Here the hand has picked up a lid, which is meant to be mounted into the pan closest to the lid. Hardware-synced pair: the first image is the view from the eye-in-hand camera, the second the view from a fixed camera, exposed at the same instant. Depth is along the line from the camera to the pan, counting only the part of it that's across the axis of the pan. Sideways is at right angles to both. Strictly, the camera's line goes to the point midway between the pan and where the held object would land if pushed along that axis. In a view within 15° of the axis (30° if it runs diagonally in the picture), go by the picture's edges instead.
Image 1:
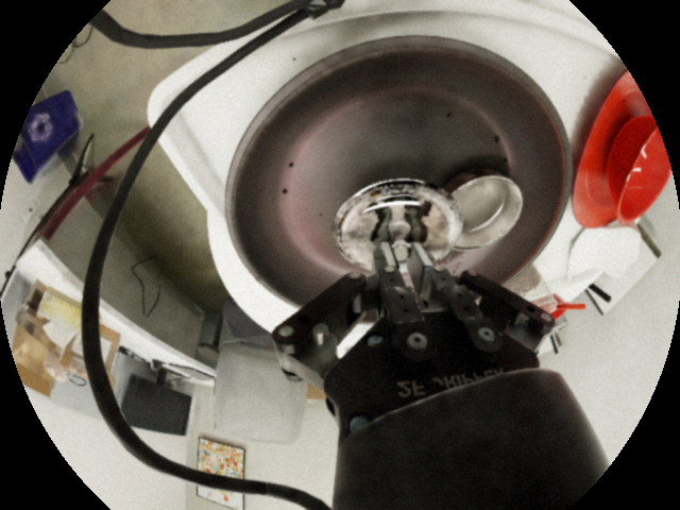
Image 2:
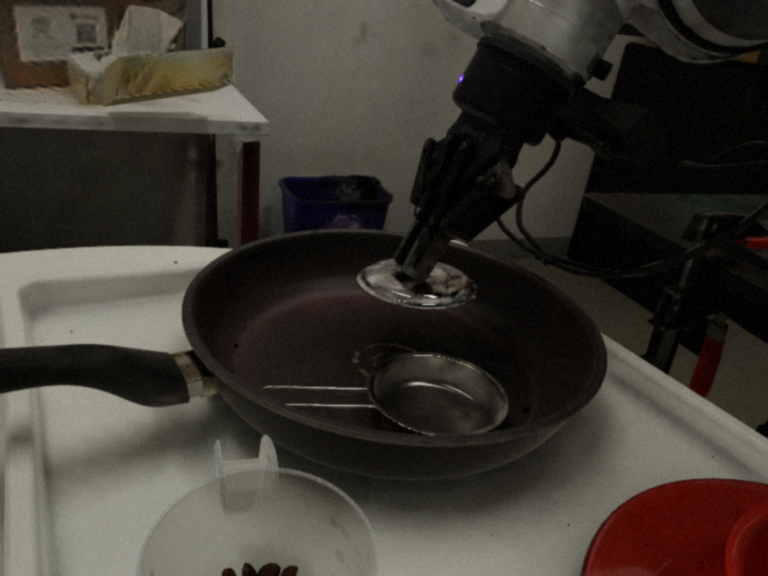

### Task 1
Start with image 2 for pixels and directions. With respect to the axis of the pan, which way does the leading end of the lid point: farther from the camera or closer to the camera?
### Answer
Closer
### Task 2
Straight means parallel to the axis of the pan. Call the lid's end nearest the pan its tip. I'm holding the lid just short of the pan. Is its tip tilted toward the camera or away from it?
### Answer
Toward the camera.
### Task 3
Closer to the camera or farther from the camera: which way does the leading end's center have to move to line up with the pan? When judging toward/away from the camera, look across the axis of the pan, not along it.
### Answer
Closer
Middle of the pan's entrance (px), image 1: [419, 249]
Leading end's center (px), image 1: [398, 234]
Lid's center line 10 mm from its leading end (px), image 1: [399, 244]
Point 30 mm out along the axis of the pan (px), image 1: [427, 279]
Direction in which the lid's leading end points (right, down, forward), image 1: [0.07, -0.78, 0.63]
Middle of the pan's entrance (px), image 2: [397, 303]
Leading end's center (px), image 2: [417, 283]
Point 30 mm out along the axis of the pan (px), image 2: [402, 267]
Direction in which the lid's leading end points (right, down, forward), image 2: [-0.08, 0.92, 0.38]
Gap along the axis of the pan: 4.7 mm
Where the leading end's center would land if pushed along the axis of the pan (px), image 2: [416, 288]
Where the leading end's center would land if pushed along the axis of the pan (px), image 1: [397, 229]
